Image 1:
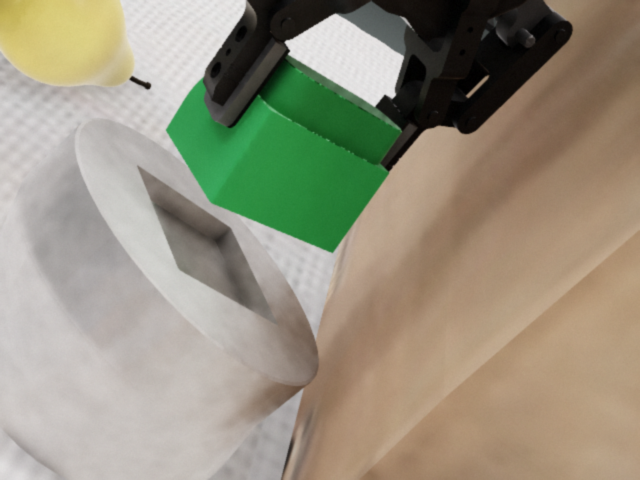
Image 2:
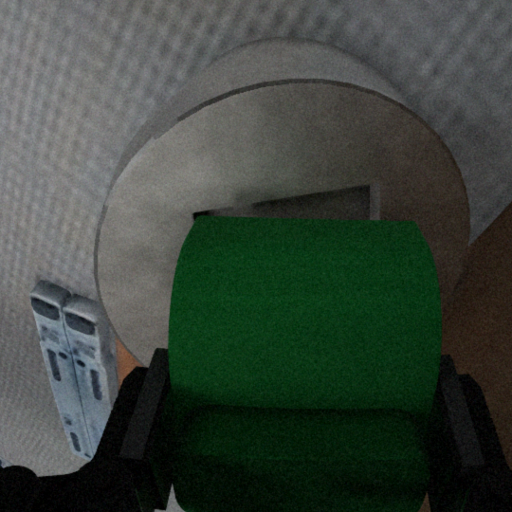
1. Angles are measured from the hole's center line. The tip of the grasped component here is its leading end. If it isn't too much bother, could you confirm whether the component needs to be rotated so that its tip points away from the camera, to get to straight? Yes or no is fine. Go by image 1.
No
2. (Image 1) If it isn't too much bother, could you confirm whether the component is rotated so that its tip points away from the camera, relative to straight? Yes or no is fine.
Yes
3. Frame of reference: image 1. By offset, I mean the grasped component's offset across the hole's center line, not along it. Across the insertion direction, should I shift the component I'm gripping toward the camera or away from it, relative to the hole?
I should shift it toward the camera.
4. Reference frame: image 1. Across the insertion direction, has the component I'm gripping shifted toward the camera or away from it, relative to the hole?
It has shifted away from the camera.
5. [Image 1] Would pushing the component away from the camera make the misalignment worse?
Yes
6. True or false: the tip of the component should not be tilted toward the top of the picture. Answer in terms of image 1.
False
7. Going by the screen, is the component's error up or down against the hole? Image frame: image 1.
The error is up on the screen.
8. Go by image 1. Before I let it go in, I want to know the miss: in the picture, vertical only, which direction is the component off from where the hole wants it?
Up
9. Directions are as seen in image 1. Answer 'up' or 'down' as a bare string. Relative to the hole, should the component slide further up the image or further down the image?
down
